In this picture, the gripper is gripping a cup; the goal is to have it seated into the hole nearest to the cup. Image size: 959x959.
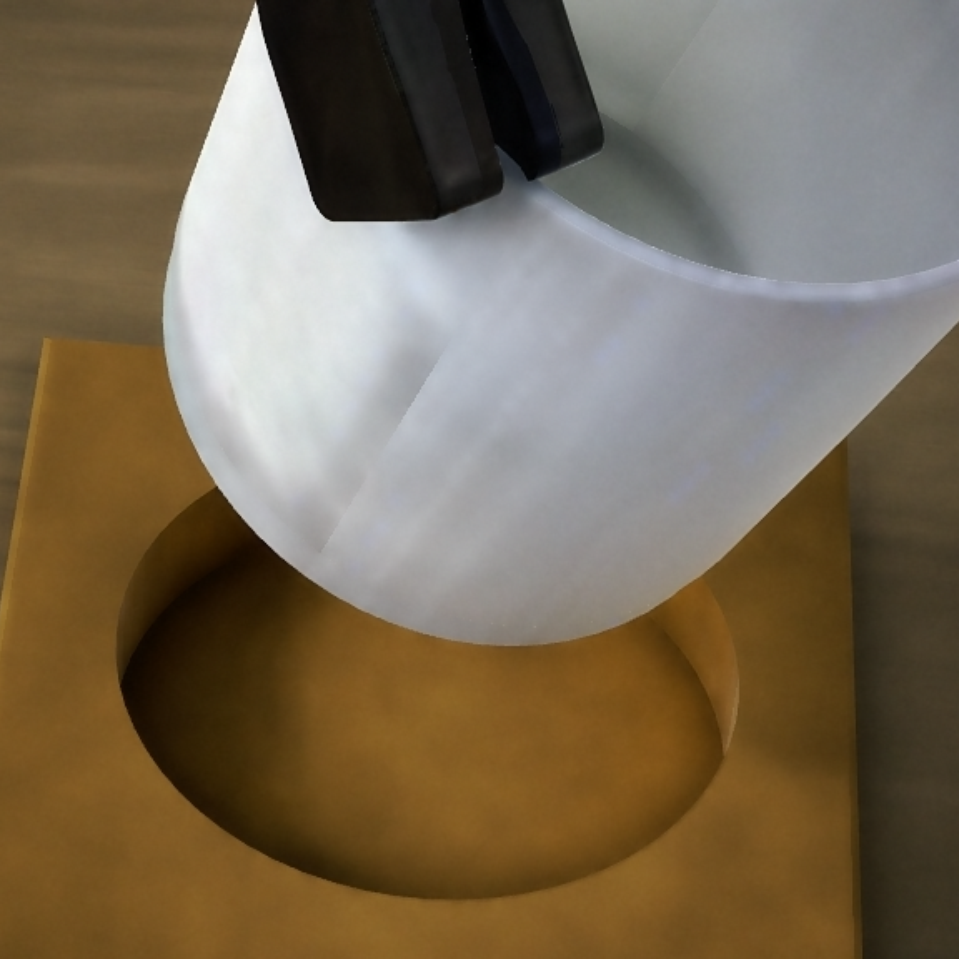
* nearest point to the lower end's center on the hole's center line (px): (453, 398)
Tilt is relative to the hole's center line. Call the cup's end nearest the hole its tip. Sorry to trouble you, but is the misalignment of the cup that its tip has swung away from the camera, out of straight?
Yes
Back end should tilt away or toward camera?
away
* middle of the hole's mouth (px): (427, 657)
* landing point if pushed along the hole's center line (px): (439, 618)
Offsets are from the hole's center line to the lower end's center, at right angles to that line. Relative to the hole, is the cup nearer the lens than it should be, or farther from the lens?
Farther
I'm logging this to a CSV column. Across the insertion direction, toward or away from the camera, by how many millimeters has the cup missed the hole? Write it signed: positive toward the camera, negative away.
-6
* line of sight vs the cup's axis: 32°
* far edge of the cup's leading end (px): (514, 99)
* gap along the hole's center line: 39 mm
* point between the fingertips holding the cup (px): (463, 187)
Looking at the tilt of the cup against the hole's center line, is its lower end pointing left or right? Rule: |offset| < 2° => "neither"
left
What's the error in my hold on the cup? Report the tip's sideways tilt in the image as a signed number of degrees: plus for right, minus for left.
-14°
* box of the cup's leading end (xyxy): [162, 88, 759, 647]
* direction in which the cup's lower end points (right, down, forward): [-0.27, 0.42, 0.87]
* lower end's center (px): (466, 359)
